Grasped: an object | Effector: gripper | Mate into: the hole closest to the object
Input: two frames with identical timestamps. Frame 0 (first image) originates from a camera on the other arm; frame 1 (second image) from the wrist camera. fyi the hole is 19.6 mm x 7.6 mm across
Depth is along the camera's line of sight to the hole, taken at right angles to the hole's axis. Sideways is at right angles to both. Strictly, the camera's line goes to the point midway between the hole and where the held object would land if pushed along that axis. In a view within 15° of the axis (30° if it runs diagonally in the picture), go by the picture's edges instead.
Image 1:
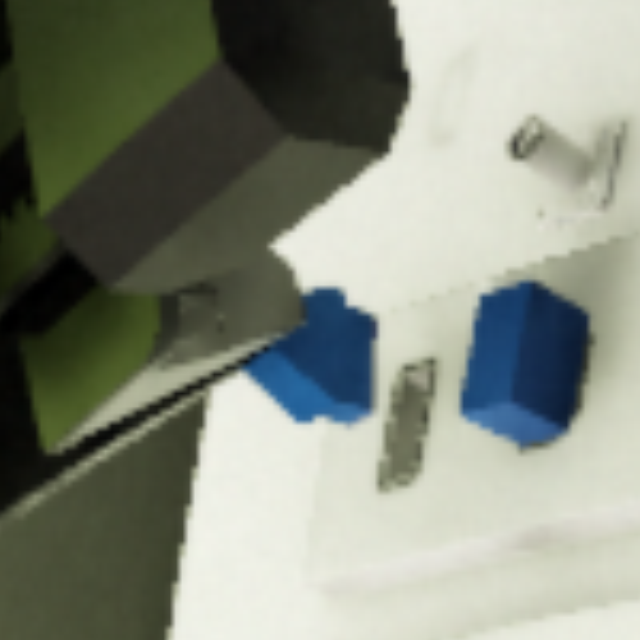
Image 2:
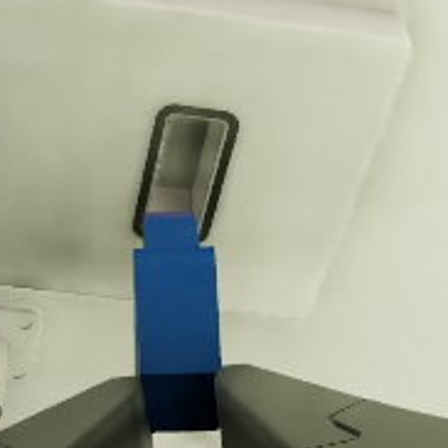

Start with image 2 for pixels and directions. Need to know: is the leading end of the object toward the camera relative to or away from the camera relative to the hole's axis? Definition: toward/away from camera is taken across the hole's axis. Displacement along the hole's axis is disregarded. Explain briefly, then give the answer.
Image 2: leading end at (168, 268), hole at (183, 178)
Image 1: leading end at (363, 371), hole at (406, 424)
Let g be the gap along the axis, d the offset away from image 2's camera, and s the offset to the right in image 2
s ≈ -2.7 mm
In image 2 it looks 11.7 mm out along the axis: 0.6 g + 0.8 d + 0.01 s = 11.7
In image 1 it looks -4.8 mm across the axis (down is positive): -0.77 d + 0.64 s = -4.8
Solving: g = 14.2 mm, d = 4.0 mm
So: Away
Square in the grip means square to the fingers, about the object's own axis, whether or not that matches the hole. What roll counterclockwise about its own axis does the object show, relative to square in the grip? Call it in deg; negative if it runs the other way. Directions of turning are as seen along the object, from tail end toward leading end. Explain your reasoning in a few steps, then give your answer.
Across its leading end, its midline runs from (143, 269) to (193, 267)
Square in the fingers, that would run from (143, 271) to (193, 265)
So it's rolled about 7° clockwise
So: -7
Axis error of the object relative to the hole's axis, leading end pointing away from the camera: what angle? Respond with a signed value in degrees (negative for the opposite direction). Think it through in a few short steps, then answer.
Leading end at (168, 268)
20 mm back along its center line: (177, 369)
If it were straight, that would be at (172, 378)
The difference has a component of 7.7 px toward the camera
At about 5.69 px/mm, that's 7.7 / 5.69 = 1.4 mm
Its tail end leans asin(1.4 / 20) = 4° that way, so its leading end points away from the camera
So: 4
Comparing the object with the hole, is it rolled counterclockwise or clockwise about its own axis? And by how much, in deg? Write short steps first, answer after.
Across its leading end, its midline runs from (143, 269) to (193, 267)
Matched to the hole, that would run from (143, 265) to (193, 271)
So it's rolled about 10° counterclockwise
So: 10° counterclockwise
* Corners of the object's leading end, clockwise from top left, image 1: (351, 331), (377, 315), (375, 413), (350, 427)
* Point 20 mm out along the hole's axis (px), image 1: (330, 387)
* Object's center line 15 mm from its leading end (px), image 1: (302, 348)
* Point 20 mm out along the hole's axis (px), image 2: (189, 273)
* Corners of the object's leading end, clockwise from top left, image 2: (143, 212), (195, 211), (191, 320), (143, 321)
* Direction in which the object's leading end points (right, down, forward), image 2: [0.00, -0.67, 0.74]
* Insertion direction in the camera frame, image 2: [0.03, -0.72, 0.69]
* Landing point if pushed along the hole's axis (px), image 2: (165, 202)
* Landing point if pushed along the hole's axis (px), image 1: (417, 398)
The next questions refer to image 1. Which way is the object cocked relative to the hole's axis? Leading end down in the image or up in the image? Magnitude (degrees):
4° up
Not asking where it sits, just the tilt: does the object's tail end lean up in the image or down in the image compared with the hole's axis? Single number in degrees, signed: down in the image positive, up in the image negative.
4
